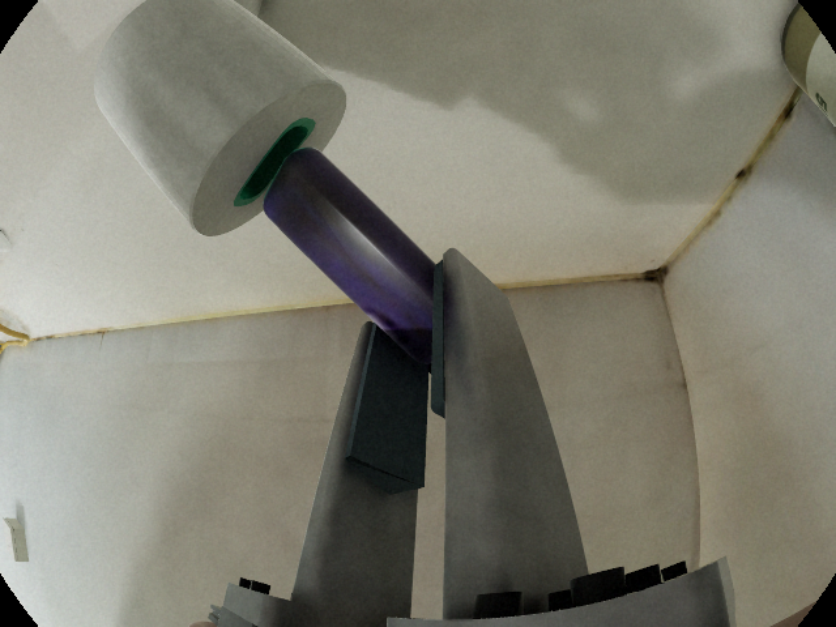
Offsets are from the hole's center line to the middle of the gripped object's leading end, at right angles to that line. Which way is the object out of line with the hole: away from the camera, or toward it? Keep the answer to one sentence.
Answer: It is out of line away from the camera.

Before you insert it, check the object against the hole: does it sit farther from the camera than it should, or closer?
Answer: Farther

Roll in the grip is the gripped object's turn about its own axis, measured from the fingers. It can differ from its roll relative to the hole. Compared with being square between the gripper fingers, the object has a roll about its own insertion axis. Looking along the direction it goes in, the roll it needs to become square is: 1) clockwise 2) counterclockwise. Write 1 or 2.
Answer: 1

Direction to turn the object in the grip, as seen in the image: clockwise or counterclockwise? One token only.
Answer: clockwise

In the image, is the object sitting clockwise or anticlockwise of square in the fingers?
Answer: anticlockwise

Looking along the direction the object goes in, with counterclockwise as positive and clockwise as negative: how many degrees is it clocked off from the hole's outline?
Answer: 18°

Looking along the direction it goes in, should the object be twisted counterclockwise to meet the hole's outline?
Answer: No.

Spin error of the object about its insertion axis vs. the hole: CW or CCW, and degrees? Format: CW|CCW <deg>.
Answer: CCW 18
